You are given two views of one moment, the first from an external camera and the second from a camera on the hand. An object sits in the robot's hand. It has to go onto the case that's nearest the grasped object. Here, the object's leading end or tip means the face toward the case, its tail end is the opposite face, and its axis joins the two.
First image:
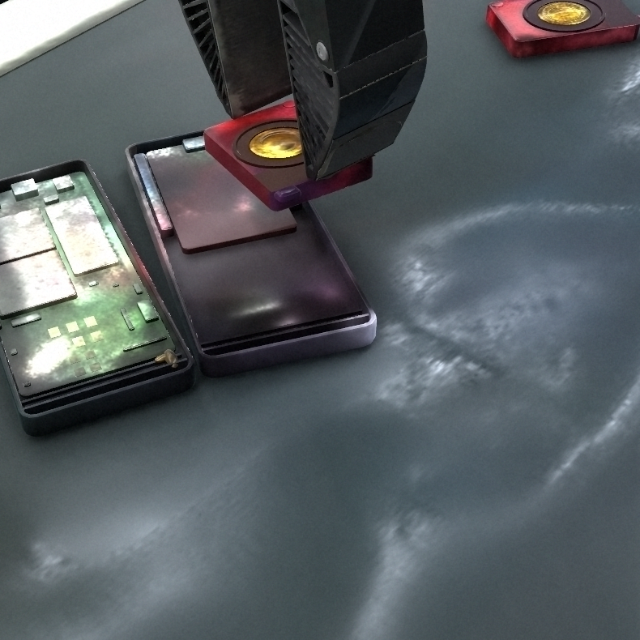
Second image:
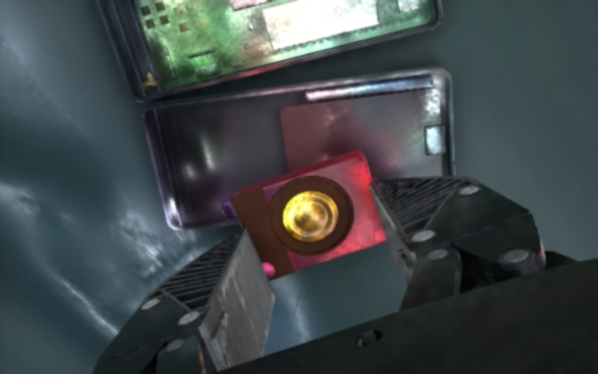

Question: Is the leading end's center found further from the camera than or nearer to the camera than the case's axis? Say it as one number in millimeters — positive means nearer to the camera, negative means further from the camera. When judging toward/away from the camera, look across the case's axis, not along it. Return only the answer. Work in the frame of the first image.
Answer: -7.4
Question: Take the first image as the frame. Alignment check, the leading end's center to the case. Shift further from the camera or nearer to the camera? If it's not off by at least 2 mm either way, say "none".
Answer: Nearer
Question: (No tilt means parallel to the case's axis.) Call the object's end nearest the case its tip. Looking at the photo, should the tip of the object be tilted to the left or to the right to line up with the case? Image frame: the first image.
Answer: To the left.
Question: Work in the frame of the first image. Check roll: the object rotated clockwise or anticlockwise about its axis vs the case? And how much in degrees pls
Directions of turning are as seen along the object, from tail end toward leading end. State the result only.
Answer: 12 degrees anticlockwise
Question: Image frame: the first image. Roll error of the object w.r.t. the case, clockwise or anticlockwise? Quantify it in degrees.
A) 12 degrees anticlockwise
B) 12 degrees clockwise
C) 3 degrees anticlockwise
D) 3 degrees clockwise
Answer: A
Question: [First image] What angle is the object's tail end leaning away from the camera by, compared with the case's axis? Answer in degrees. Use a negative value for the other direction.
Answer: 4
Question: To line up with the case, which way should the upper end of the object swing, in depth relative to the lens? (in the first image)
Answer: Toward the lens
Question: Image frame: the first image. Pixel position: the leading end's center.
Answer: [285, 163]
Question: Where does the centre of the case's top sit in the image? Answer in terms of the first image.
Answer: [236, 224]
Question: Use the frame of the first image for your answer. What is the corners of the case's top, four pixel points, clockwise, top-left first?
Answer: [121, 145], [264, 115], [382, 323], [200, 363]
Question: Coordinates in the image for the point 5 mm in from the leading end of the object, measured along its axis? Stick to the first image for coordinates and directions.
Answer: [284, 148]
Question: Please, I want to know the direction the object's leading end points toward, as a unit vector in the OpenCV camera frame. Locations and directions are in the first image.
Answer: [0.15, 0.75, 0.64]
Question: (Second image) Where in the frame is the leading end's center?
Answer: [311, 212]
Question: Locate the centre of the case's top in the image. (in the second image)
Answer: [298, 155]
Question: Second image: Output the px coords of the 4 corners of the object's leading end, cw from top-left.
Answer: [230, 192], [361, 147], [388, 232], [264, 273]
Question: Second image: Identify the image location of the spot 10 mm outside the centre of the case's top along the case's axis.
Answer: [296, 163]
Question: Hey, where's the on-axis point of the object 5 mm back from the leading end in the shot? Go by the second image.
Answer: [311, 217]
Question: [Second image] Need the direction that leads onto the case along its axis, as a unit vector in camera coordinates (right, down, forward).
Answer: [0.07, -0.34, 0.94]
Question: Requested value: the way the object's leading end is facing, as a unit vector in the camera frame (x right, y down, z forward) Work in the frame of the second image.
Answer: [-0.02, -0.30, 0.95]
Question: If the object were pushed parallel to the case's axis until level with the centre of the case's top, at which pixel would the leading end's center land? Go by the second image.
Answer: [312, 196]
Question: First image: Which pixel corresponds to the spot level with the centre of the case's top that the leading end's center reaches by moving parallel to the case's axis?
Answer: [285, 207]
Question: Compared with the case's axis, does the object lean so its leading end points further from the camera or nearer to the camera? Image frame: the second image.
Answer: Further
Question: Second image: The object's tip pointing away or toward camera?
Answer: away
